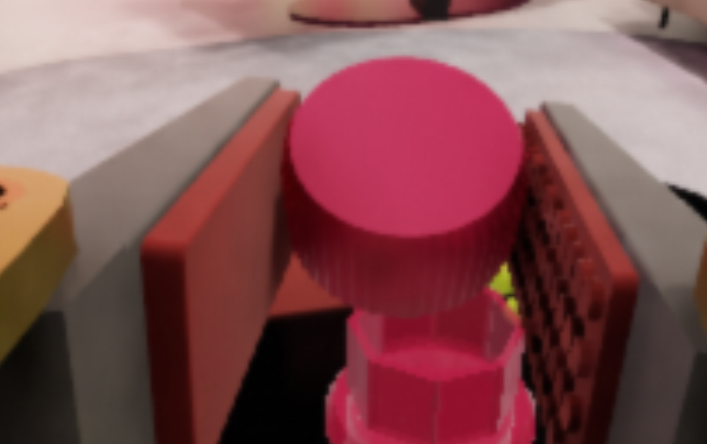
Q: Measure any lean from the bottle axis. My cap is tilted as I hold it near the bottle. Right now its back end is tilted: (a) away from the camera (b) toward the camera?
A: b

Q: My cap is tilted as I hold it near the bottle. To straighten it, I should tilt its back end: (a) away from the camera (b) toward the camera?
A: a

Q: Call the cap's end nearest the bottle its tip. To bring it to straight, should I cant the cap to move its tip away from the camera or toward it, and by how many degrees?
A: Tip toward the camera, 26°

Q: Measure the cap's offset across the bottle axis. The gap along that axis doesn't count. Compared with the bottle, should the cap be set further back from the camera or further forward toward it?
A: Further forward

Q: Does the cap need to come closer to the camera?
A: Yes.

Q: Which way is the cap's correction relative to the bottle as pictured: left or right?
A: Right

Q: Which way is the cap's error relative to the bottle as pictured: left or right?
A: Left

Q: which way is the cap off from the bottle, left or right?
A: left
